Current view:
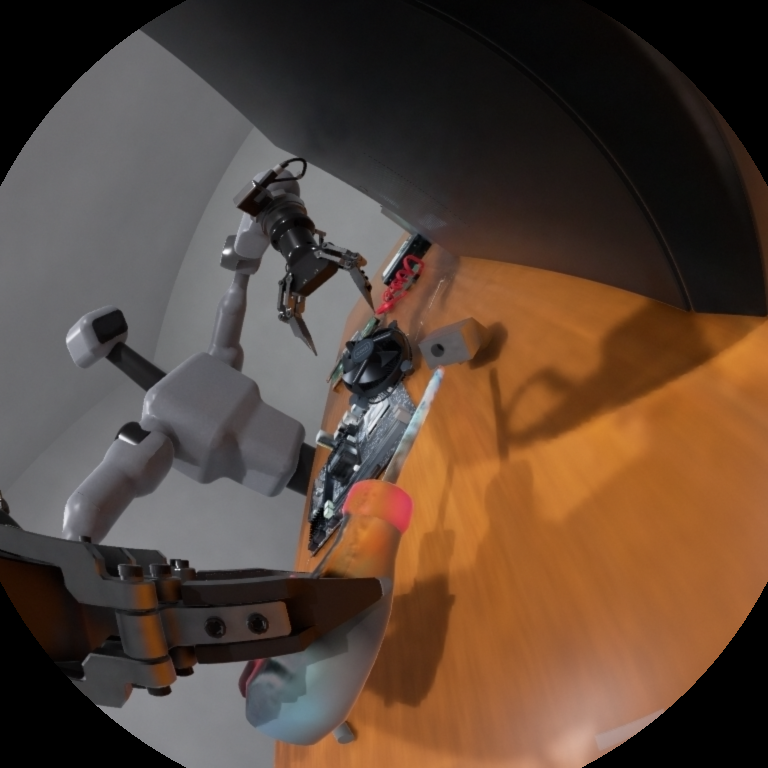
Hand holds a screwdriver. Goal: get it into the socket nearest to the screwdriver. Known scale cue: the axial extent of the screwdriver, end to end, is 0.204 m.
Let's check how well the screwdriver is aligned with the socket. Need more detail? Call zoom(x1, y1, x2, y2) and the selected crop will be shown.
zoom(390, 310, 490, 410)
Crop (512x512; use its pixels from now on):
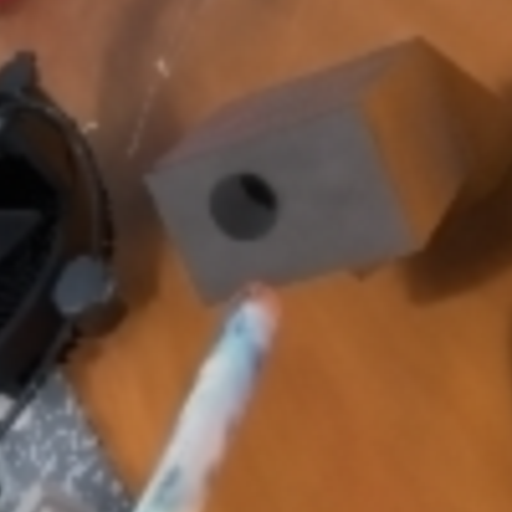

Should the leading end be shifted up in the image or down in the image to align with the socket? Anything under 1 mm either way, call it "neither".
up

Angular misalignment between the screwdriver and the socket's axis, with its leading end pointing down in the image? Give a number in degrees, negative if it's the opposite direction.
-8

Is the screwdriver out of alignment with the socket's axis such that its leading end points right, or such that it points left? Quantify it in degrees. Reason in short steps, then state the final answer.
Leading end at [258, 299]
30 mm back along its center line: [210, 452]
If it were straight, that would be at [169, 410]
The difference has a component of 43.3 px right
At about 8.66 px/mm, that's 43.3 / 8.66 = 5.0 mm
Its rear end leans asin(5.0 / 30) = 10° that way, so its leading end points left
Final answer: 10° left
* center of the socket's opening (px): [243, 207]
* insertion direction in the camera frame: [0.48, -0.45, 0.75]
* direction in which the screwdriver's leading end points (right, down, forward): [0.32, -0.60, 0.73]
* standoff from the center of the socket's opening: 18.6 mm
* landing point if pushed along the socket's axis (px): [302, 244]
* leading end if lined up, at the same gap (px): [194, 259]
